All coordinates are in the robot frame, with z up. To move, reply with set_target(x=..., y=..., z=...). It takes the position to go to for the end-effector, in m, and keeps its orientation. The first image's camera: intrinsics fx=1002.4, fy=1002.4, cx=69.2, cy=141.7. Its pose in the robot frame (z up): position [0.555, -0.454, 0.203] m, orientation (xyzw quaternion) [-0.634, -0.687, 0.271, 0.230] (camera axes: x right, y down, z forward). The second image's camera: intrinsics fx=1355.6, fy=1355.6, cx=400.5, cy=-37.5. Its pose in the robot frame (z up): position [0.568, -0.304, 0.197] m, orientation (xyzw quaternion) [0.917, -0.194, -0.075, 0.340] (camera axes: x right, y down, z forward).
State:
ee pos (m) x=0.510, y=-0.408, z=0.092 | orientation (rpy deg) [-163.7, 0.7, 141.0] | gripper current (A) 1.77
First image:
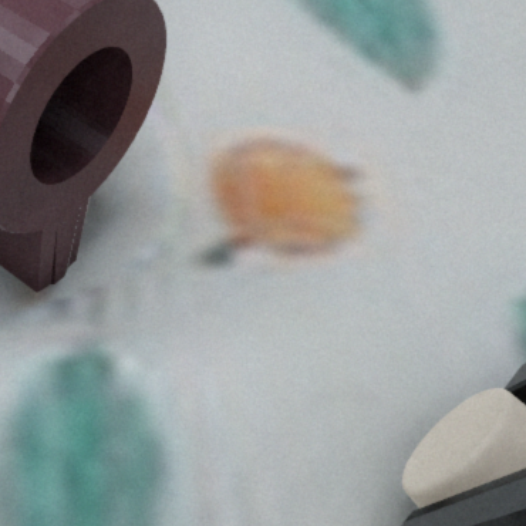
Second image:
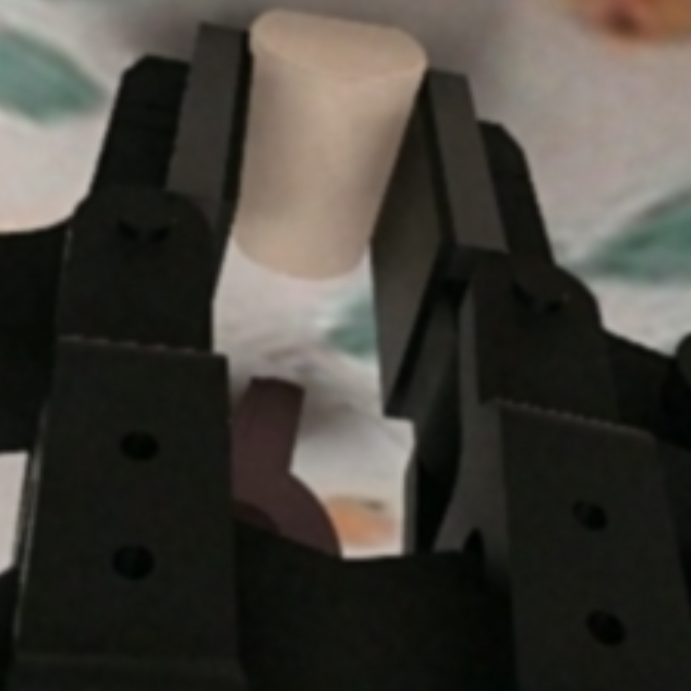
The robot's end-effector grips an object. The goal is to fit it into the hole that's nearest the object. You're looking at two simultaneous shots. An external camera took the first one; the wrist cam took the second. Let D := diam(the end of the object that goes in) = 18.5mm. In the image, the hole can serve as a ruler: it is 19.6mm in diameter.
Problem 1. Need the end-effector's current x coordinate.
0.510 m
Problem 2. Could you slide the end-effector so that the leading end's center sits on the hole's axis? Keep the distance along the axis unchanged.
set_target(x=0.509, y=-0.407, z=0.106)
